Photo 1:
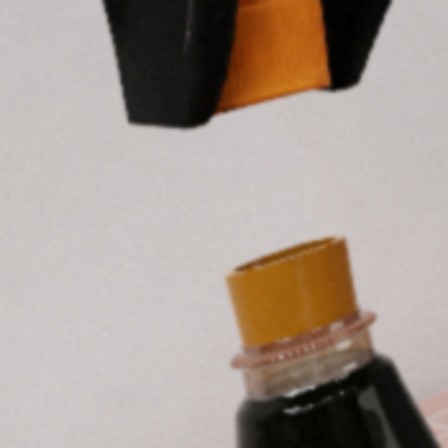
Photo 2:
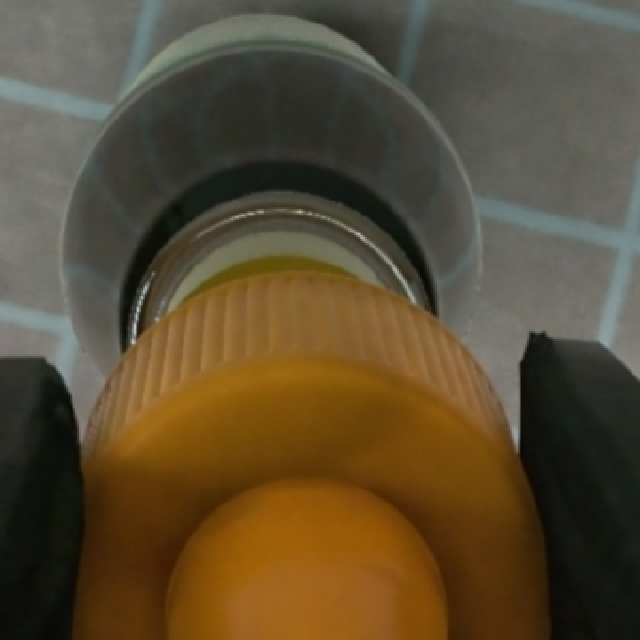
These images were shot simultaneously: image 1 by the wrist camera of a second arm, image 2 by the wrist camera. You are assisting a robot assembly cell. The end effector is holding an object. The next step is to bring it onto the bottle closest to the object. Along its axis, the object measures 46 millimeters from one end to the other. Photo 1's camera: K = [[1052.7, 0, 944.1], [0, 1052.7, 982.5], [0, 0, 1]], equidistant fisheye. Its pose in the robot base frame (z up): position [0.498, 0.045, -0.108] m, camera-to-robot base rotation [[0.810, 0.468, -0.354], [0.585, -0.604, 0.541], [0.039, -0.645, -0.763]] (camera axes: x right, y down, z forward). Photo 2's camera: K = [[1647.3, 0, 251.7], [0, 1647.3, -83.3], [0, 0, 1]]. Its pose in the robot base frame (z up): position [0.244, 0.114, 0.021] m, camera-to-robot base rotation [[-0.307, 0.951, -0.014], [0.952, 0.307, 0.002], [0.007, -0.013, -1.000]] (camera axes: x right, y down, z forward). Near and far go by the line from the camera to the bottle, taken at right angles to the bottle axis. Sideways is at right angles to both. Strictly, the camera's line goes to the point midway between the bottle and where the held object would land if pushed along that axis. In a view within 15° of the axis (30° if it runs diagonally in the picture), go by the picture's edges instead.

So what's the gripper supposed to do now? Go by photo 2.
Tilt the object's rear end 3.2° closer to the camera, pivoting on its leading end. Move the object 2.5 mm farther from the camera. Then slide it straight on.
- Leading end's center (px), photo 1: [251, 105]
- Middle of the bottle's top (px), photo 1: [284, 254]
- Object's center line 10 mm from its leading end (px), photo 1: [246, 58]
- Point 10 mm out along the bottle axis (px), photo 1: [275, 207]
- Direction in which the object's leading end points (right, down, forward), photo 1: [-0.09, 0.63, 0.77]
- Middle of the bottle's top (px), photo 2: [284, 395]
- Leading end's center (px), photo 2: [297, 486]
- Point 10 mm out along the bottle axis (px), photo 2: [287, 427]
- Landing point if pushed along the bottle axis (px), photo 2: [285, 366]
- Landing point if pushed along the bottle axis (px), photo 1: [276, 255]
